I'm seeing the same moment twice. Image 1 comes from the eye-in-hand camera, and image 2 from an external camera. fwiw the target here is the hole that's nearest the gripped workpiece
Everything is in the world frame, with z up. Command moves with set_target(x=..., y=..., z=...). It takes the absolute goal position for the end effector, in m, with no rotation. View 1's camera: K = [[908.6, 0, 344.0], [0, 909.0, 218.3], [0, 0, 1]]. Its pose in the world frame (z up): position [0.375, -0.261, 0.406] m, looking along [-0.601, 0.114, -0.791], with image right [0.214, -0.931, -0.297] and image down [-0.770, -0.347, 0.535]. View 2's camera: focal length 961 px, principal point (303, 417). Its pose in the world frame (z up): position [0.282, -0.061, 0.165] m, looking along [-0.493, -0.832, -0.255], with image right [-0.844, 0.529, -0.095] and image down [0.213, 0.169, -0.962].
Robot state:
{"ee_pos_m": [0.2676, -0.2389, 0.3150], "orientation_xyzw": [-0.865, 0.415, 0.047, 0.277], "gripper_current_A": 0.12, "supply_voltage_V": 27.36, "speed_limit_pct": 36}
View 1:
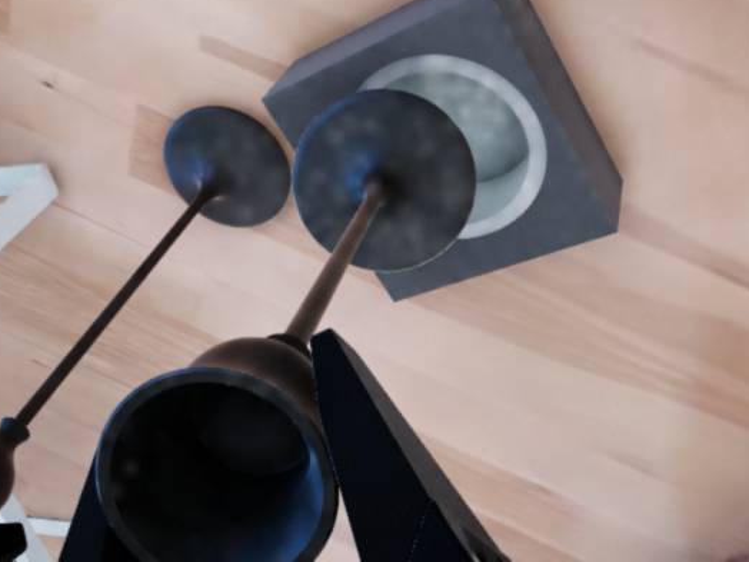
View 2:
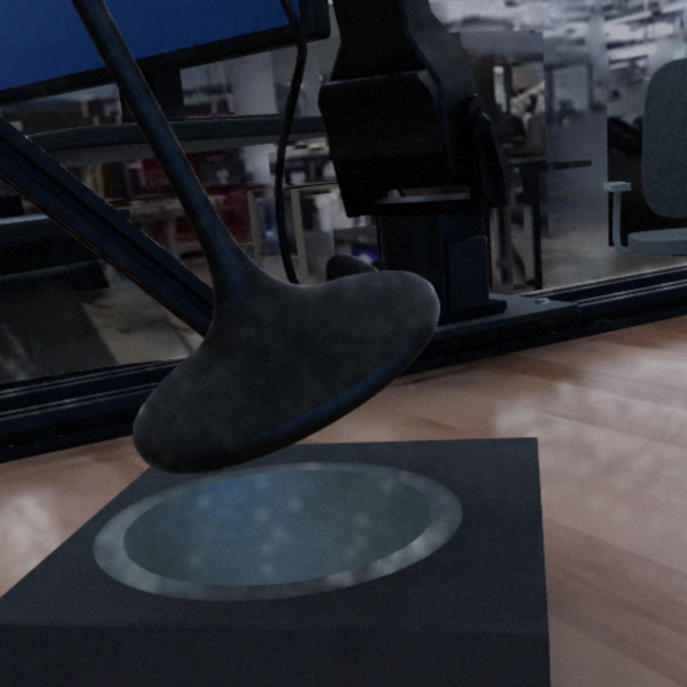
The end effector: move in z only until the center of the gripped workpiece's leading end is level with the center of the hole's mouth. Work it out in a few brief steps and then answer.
Now at [0.2676, -0.2389, 0.3150]
Move by [0.0000, 0.0000, -0.0369]
x: 0.2676 + 0.0000 = 0.2676
y: -0.2389 + 0.0000 = -0.2389
z: 0.3150 - 0.0369 = 0.2781
Answer: set_target(x=0.2676, y=-0.2389, z=0.2781)
